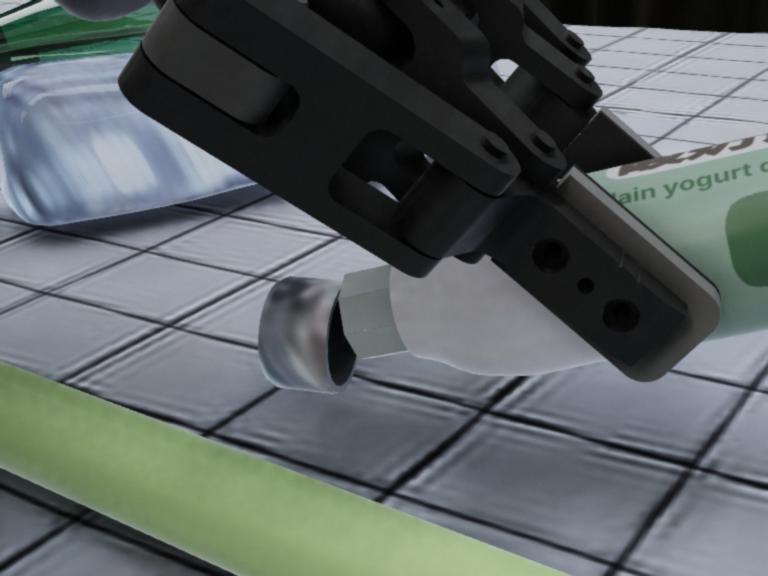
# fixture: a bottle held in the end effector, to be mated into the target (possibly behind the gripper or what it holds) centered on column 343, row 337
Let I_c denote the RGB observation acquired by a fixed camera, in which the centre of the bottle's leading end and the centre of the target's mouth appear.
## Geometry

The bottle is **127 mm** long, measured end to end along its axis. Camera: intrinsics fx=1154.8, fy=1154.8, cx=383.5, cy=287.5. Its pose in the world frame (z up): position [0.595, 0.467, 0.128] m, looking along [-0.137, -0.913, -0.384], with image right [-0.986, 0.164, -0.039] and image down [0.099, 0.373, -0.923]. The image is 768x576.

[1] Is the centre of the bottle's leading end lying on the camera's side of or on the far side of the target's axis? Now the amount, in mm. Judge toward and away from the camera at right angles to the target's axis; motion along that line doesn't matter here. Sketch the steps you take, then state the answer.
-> Leading end at (358, 316), target at (343, 337)
Gap along the axis ≈ 3.8 mm
Pushed straight in, it lands at (342, 315)
Its miss has a component of 4.0 px towards the camera
Scale that way ≈ 1.39 px/mm
Offset = 4.0 / 1.39 = 2.9 mm
So: 2.9 mm to the camera's side
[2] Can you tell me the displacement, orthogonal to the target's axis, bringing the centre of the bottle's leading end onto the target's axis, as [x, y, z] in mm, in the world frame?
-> [-0.1, -0.4, -5.7]
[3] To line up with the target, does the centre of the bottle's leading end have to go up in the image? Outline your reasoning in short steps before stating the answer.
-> Leading end at (358, 316), target at (343, 337)
Gap along the axis ≈ 3.8 mm
Pushed straight in, it lands at (342, 315)
Its miss has a component of 22.3 px up in the image
Scale that way ≈ 4.54 px/mm
Offset = 22.3 / 4.54 = 4.9 mm
So: No
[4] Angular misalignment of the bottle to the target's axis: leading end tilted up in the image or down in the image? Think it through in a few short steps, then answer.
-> Leading end at (358, 316)
50 mm back along its center line: (581, 271)
If it were straight, that would be at (588, 338)
The difference has a component of 64.7 px up in the image
At about 4.88 px/mm, that's 64.7 / 4.88 = 13.3 mm
Its back end leans asin(13.3 / 50) = 15° that way, so its leading end points down in the image
So: Down
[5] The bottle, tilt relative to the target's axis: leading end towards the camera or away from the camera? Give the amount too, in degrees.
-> 7 degrees away
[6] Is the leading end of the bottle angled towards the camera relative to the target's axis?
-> No
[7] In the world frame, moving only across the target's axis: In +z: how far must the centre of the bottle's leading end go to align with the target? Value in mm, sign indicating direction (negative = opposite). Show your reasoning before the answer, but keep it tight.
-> Move down in the image ≈ 4.9 mm, along [0.20, 0.39, -0.90]
Move away from the camera ≈ 2.9 mm, along [-0.39, -0.81, -0.44]
z: 4.9 × -0.9 + 2.9 × -0.44 = -5.7 mm
So: -5.7
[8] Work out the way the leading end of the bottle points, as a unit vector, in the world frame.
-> [0.87, -0.41, -0.28]
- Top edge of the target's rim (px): (348, 289)
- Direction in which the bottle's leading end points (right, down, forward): [-0.91, 0.19, 0.36]
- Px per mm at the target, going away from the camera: 1.4
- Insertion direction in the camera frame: [-0.96, -0.08, 0.27]
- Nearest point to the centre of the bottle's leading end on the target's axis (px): (359, 339)
